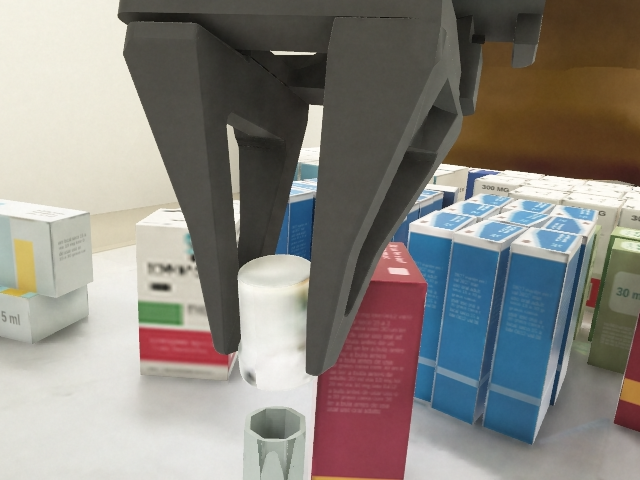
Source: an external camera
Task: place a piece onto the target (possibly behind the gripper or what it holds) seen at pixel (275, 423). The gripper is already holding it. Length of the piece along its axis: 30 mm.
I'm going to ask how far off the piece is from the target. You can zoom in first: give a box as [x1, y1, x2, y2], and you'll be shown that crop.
[160, 180, 450, 470]
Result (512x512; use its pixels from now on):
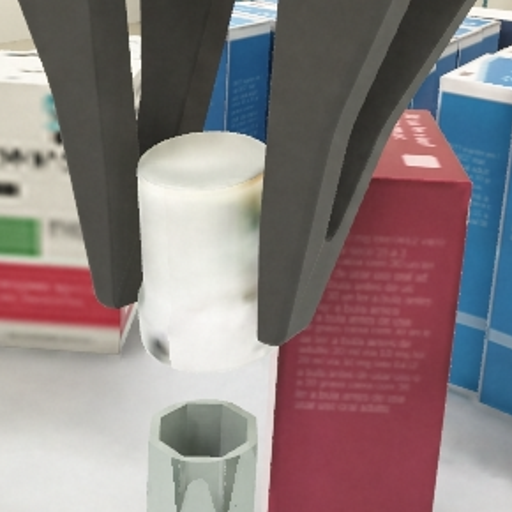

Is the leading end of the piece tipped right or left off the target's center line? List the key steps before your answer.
Leading end at (216, 329)
20 mm back along its center line: (209, 217)
If it were straight, that would be at (222, 206)
The difference has a component of 12.4 px left
At about 6.98 px/mm, that's 12.4 / 6.98 = 1.8 mm
Its top leans asin(1.8 / 20) = 5° that way, so its leading end points right
Answer: Right

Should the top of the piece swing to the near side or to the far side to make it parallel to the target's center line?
Far side

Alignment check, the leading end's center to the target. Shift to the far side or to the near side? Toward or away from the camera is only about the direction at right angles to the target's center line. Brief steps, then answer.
Leading end at (216, 329), target at (204, 429)
Gap along the axis ≈ 15.5 mm
Pushed straight on, it lands at (212, 419)
Its miss has a component of 9.9 px to the far side
Scale that way ≈ 3.87 px/mm
Offset = 9.9 / 3.87 = 2.6 mm
Answer: Near side

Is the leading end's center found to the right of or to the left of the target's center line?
Right

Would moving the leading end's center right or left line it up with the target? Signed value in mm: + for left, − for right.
1.1
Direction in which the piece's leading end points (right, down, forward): [0.02, 0.90, 0.44]
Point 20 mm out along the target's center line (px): (209, 310)
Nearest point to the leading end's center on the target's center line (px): (208, 338)
